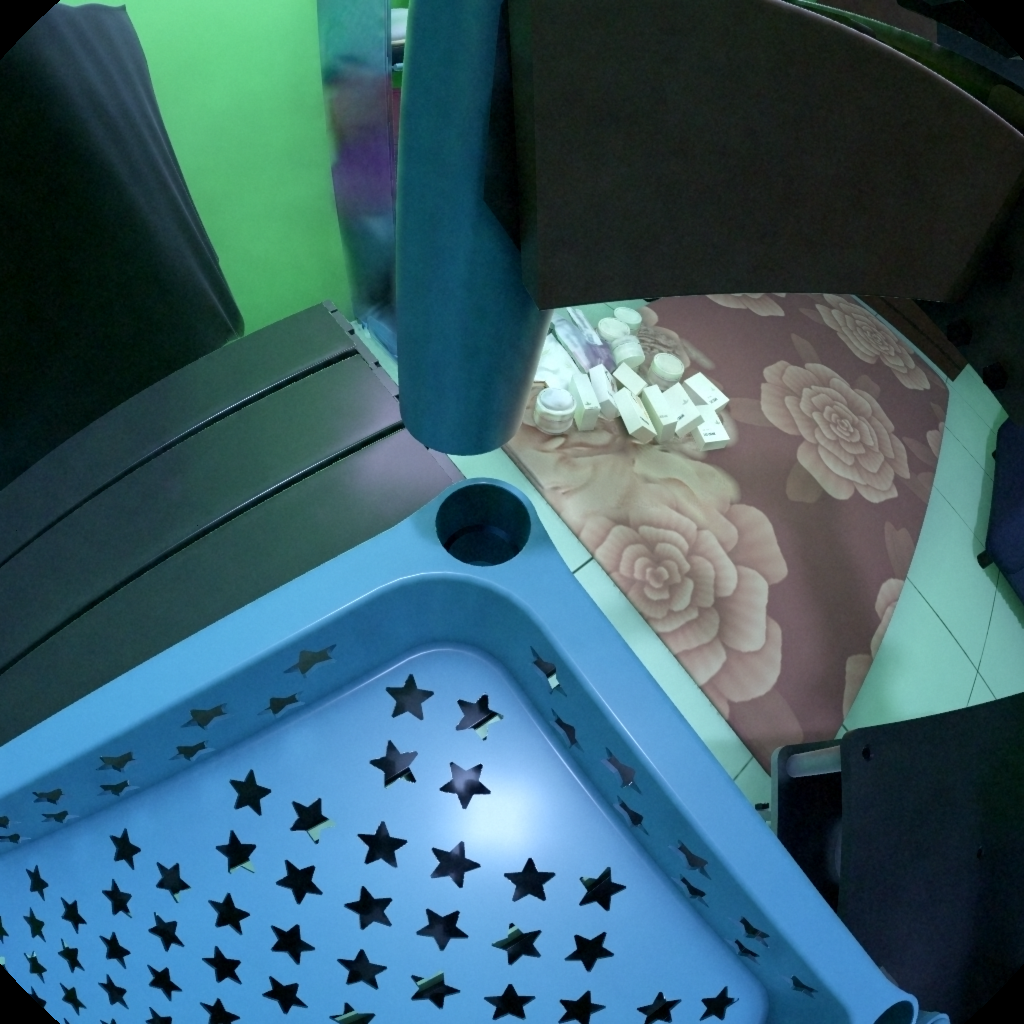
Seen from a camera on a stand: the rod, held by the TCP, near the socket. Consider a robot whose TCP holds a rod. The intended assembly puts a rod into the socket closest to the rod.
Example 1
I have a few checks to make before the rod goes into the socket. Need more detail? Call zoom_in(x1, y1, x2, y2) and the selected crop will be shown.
zoom_in(170, 160, 750, 740)
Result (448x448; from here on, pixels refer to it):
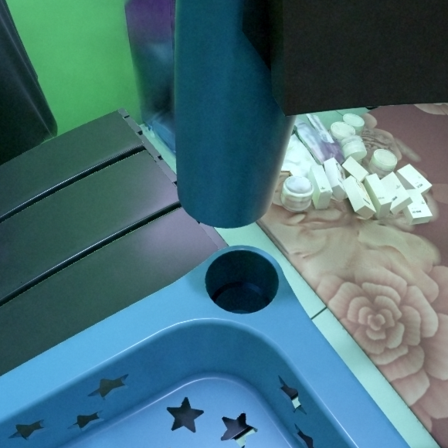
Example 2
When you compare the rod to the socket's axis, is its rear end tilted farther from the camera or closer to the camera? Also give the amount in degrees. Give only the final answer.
farther, 1°
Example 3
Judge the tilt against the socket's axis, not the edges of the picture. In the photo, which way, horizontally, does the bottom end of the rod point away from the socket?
Left
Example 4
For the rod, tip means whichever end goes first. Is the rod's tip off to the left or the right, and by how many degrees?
The left, 4°
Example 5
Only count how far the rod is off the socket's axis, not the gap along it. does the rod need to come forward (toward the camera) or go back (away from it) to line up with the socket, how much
back, 1.6 mm
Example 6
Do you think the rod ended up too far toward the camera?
Yes
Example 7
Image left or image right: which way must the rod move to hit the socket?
Image right
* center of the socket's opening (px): (242, 280)
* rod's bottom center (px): (224, 195)
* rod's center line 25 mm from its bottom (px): (240, 74)
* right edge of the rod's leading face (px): (271, 200)
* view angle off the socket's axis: 30°
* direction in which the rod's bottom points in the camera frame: [-0.16, 0.54, 0.83]
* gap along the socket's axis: 33.4 mm
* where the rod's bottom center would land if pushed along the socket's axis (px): (225, 284)
